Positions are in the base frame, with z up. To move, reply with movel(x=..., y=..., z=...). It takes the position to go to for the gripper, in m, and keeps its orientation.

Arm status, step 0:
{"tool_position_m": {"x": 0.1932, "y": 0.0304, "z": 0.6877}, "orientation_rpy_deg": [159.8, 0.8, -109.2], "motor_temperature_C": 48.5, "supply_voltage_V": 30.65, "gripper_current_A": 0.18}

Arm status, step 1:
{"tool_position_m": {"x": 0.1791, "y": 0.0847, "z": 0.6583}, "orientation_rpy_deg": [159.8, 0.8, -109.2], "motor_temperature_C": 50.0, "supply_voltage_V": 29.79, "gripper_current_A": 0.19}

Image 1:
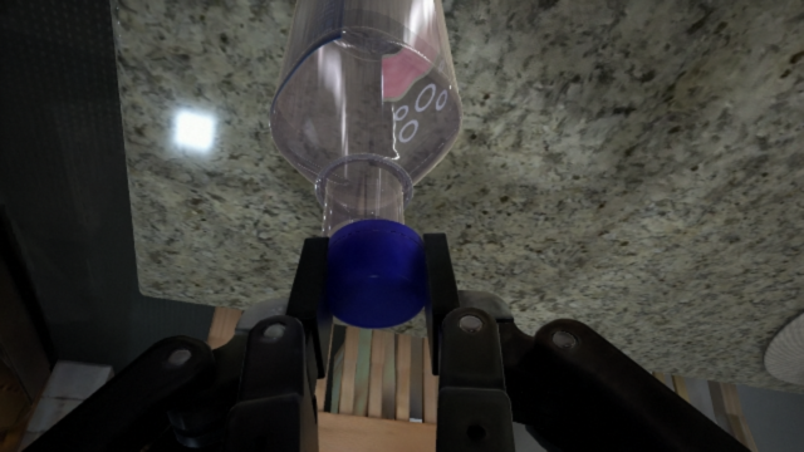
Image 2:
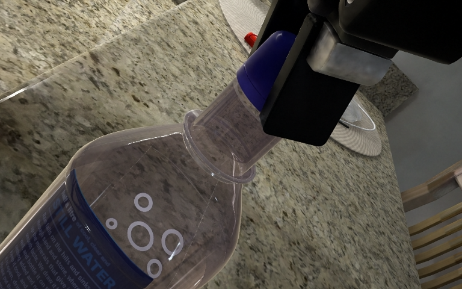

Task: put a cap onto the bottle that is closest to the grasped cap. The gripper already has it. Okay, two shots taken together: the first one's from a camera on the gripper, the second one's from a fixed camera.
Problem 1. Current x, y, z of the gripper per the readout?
{"x": 0.1791, "y": 0.0847, "z": 0.6583}
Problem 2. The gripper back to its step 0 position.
movel(x=0.1932, y=0.0304, z=0.6877)
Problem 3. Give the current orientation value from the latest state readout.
[159.8, 0.8, -109.2]
